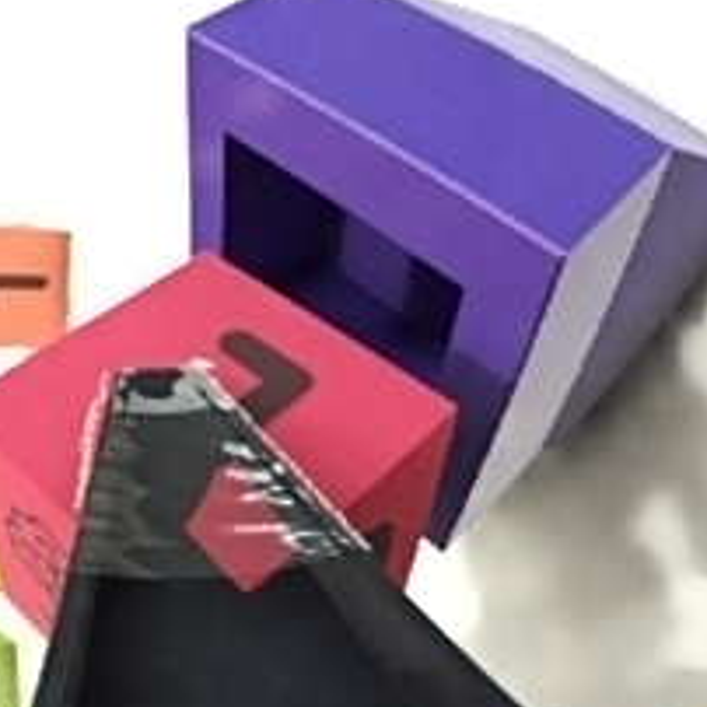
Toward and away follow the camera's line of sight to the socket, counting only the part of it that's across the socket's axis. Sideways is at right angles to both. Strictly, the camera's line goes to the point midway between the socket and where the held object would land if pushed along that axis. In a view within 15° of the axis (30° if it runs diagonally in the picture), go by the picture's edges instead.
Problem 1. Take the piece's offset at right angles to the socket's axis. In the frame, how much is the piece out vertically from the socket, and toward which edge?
15 mm, toward the bottom edge

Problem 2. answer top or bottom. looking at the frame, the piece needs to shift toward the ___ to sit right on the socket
top

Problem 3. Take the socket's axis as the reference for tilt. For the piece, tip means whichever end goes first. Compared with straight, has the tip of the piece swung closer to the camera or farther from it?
farther

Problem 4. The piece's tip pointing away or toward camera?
away

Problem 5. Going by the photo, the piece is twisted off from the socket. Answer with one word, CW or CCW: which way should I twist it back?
CW

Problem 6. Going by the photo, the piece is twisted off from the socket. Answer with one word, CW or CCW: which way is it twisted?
CCW

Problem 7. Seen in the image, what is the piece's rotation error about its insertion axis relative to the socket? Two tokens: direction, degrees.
anticlockwise 5.7
